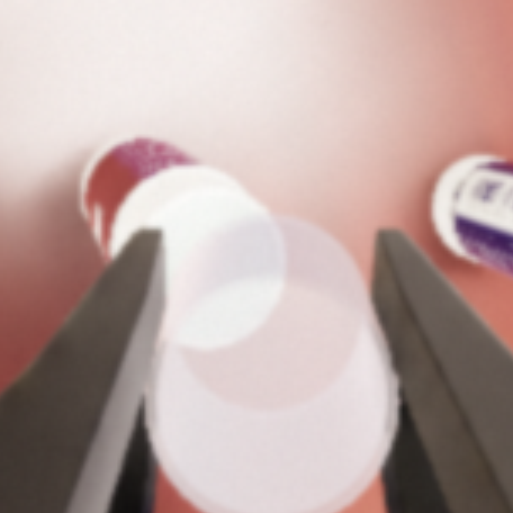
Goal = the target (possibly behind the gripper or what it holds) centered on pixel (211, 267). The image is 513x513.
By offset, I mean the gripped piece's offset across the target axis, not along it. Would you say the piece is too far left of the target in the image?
No
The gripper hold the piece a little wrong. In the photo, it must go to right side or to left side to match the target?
Left side
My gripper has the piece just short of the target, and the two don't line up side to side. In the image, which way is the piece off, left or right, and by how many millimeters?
Right, 3.1 mm
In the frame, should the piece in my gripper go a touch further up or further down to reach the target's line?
up
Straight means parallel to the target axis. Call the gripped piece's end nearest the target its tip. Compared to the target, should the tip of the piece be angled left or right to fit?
Left.
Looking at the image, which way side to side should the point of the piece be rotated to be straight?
Left
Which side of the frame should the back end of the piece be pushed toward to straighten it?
Right
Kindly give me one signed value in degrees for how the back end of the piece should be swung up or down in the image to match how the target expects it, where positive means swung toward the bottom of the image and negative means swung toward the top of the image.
-6°
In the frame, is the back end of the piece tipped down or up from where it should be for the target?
down
